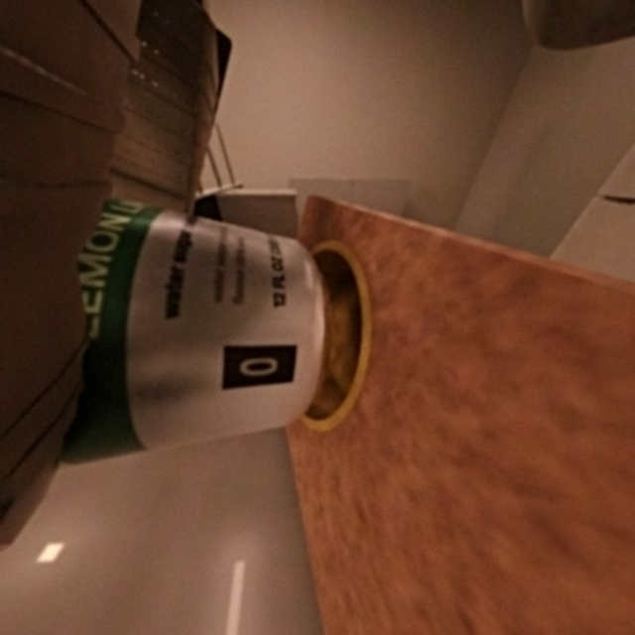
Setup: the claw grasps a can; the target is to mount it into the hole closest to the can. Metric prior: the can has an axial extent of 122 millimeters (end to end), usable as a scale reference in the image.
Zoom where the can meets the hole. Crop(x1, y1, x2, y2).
crop(40, 140, 430, 530)
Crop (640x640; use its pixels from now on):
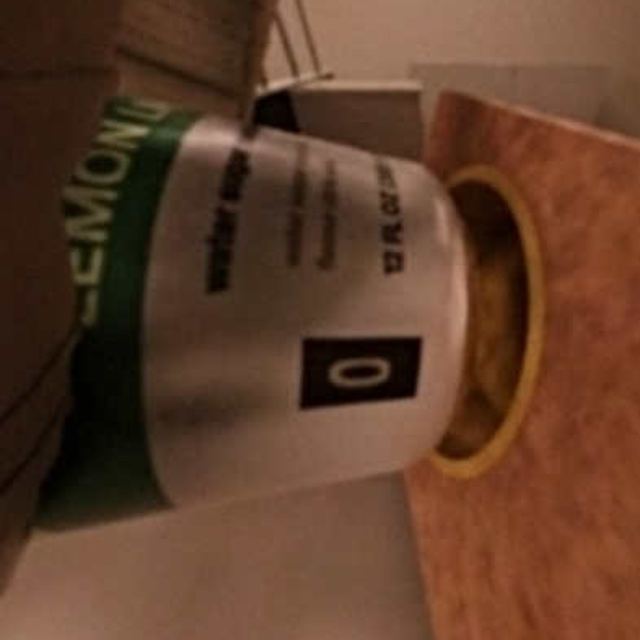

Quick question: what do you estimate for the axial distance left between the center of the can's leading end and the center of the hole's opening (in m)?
0.0038 m

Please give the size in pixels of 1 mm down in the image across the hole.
3.8

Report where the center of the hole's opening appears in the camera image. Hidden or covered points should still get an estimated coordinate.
[441, 314]

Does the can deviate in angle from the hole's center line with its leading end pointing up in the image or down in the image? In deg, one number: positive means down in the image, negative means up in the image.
-1

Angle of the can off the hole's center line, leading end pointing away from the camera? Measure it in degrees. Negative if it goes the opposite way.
-1

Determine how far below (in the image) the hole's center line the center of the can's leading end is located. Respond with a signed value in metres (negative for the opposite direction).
-0.0002

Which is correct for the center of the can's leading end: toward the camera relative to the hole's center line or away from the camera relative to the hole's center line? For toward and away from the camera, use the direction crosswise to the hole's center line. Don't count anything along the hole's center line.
toward

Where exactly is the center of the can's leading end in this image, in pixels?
[433, 312]

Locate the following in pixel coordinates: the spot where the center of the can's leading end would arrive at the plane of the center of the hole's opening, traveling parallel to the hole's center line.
[447, 313]

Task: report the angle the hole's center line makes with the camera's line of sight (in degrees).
65°
